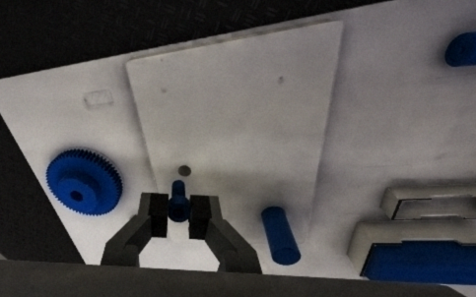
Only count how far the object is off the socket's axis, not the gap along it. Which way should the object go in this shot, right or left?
It should go right.

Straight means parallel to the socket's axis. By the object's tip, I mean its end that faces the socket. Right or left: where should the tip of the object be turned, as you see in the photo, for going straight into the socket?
right

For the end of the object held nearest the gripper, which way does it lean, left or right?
right

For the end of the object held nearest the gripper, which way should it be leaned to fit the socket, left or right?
left

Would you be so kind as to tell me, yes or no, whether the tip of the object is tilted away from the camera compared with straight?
Yes

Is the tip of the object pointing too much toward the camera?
No
